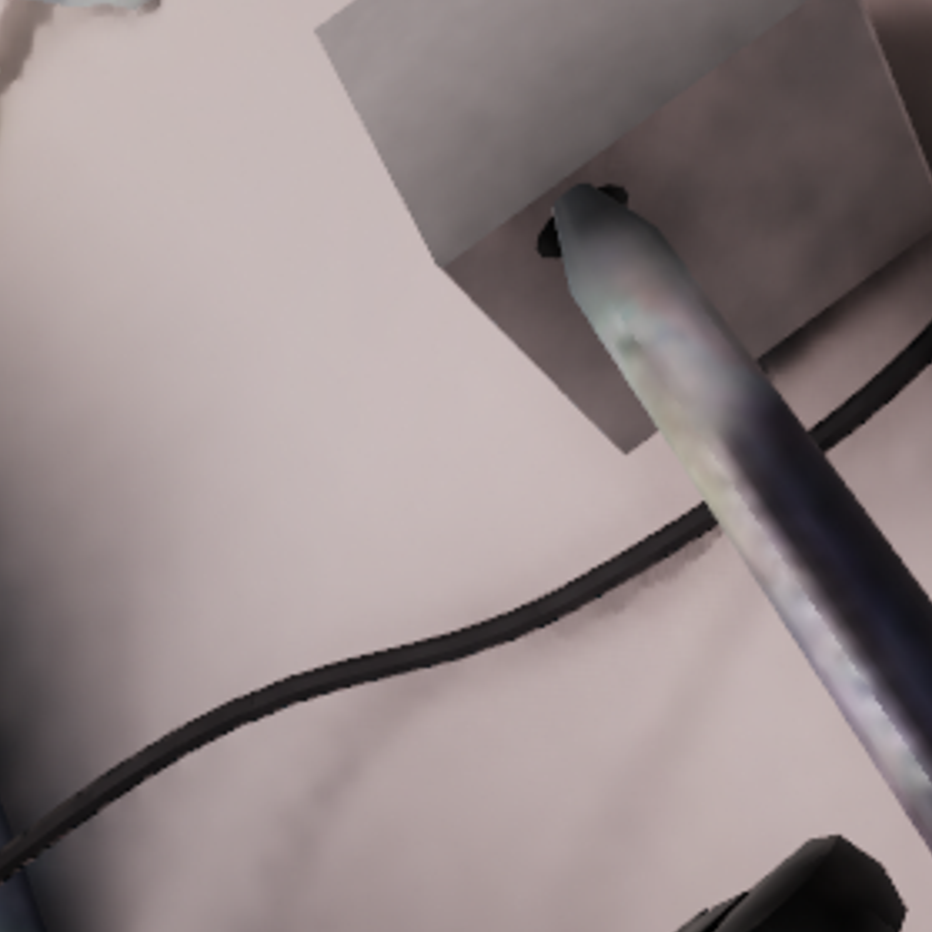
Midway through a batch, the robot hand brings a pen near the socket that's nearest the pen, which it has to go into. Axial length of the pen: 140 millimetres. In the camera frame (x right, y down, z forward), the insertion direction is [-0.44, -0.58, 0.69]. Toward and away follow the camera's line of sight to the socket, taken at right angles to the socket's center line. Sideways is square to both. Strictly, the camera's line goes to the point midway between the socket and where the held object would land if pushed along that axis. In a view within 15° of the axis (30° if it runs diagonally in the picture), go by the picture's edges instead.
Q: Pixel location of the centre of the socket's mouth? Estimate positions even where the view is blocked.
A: x=582, y=222
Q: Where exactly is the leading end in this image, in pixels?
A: x=571, y=197
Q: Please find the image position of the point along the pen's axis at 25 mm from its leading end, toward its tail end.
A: x=693, y=372
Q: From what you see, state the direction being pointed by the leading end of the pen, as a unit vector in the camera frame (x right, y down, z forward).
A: [-0.49, -0.65, 0.58]
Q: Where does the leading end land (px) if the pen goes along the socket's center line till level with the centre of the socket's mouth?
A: x=562, y=183
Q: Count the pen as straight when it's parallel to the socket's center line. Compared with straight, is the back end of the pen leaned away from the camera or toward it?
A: Away from the camera
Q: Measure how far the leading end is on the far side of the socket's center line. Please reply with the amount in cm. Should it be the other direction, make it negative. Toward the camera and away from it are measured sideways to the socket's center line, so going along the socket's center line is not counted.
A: -0.6
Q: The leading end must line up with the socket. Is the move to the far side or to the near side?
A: Far side
